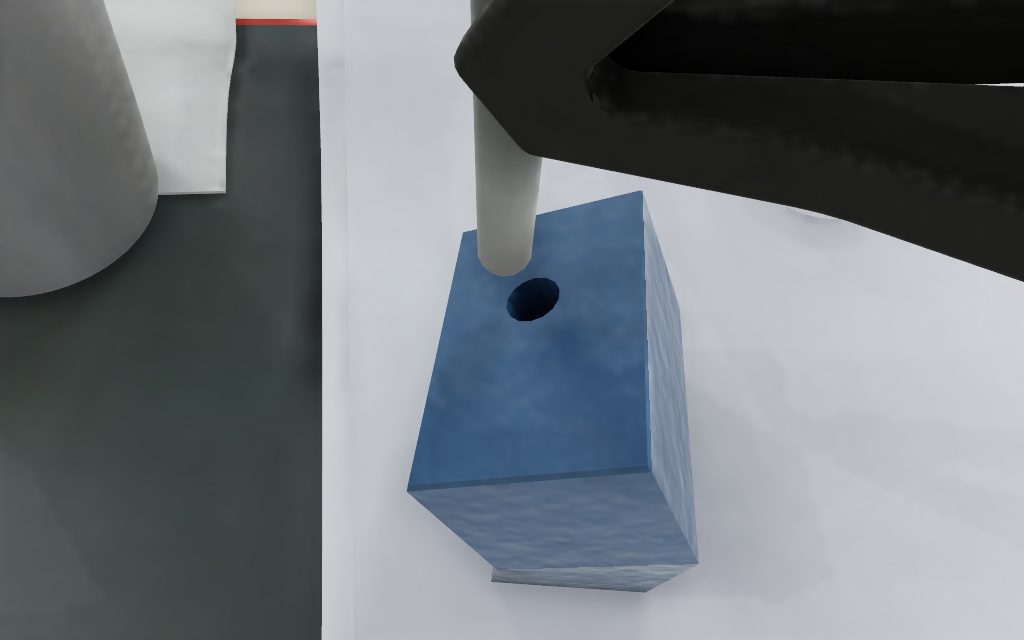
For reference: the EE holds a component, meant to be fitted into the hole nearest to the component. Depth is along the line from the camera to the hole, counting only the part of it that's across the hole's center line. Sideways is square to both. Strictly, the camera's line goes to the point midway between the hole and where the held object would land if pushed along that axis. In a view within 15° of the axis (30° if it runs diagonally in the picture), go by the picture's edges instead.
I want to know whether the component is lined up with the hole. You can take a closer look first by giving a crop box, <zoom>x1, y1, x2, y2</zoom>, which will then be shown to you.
<zoom>360, 70, 660, 370</zoom>
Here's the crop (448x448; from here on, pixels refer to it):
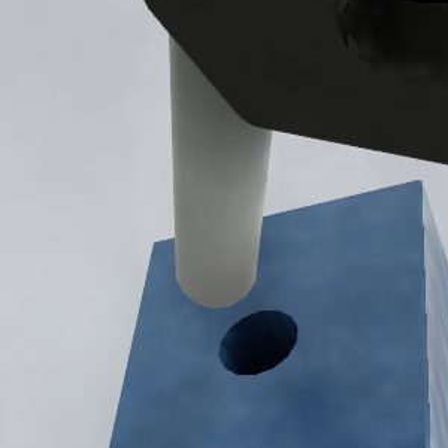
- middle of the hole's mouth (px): (257, 342)
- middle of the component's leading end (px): (215, 276)
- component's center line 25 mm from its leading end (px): (221, 134)
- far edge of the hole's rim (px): (243, 317)
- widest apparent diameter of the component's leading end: 79 px
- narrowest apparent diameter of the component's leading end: 68 px
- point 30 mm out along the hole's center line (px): (148, 147)
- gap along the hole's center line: 9.8 mm
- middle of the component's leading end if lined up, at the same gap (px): (226, 286)
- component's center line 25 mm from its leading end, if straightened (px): (115, 99)
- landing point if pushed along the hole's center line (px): (247, 331)
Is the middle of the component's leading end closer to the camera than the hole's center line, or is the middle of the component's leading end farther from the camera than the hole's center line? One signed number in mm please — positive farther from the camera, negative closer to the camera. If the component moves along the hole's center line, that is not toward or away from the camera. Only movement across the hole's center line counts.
2.6
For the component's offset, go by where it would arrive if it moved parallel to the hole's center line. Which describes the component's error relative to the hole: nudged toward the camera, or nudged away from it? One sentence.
It's nudged away from the camera.
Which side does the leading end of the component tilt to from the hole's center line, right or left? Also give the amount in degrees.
left, 16°
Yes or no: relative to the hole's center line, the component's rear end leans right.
yes
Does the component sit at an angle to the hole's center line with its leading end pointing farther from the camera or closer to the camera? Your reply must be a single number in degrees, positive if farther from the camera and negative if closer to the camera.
24
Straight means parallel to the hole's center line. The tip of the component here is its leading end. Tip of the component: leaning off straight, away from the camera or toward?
Away
